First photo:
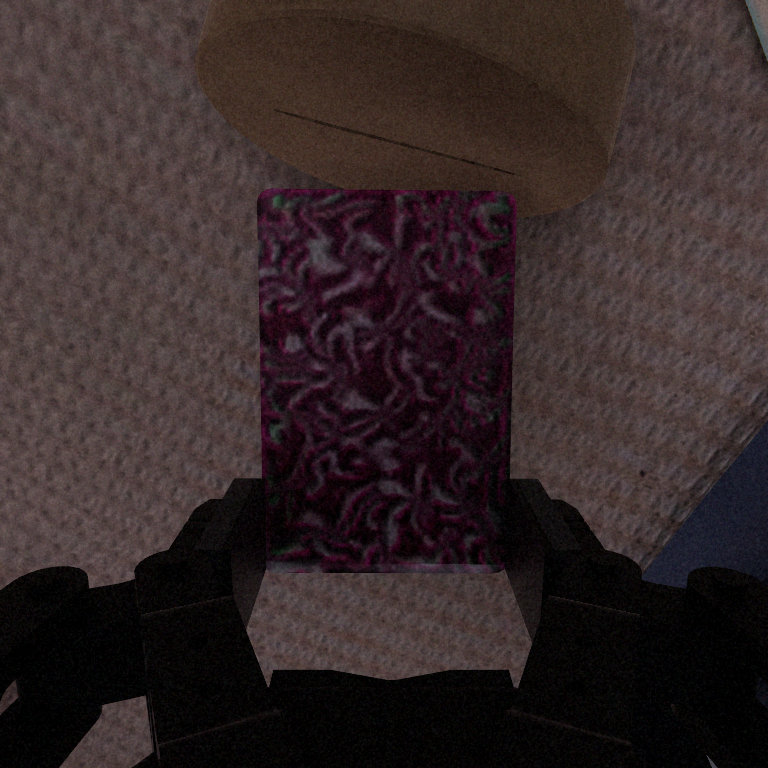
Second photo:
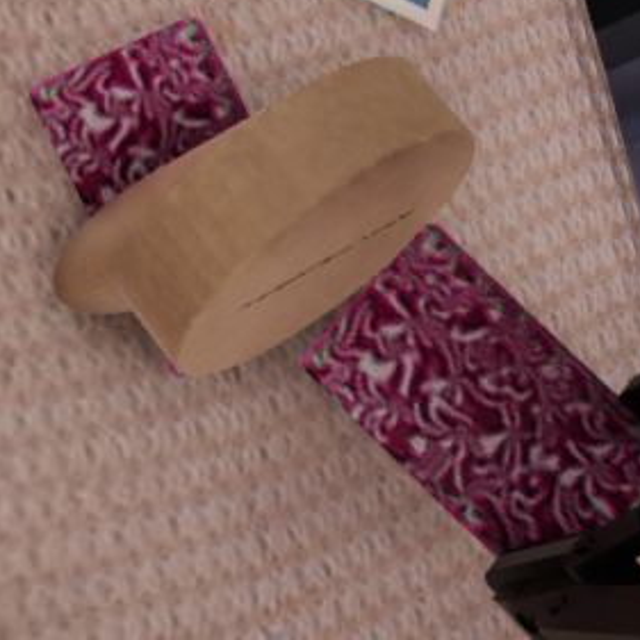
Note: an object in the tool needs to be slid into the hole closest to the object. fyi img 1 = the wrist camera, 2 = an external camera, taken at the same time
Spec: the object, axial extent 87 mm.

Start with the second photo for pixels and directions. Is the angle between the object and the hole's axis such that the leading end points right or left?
left
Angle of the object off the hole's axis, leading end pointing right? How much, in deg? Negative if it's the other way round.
-8
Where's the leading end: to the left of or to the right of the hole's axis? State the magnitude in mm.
2.7 mm right
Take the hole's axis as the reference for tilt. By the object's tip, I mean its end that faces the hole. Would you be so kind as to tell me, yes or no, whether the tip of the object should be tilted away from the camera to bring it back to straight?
Yes
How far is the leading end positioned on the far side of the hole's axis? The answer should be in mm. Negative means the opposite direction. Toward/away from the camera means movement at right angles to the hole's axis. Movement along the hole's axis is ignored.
-3.6
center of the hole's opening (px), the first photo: (398, 143)
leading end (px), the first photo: (387, 189)
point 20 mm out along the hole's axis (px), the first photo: (376, 228)
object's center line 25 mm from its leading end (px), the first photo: (387, 304)
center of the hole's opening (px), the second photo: (329, 258)
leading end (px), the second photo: (367, 287)
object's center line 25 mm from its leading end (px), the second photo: (442, 359)
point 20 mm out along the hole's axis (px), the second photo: (379, 321)
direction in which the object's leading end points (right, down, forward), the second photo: [-0.72, -0.69, 0.00]
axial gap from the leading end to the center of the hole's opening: 12.3 mm
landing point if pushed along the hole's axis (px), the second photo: (336, 248)
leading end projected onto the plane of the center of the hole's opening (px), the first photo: (401, 136)
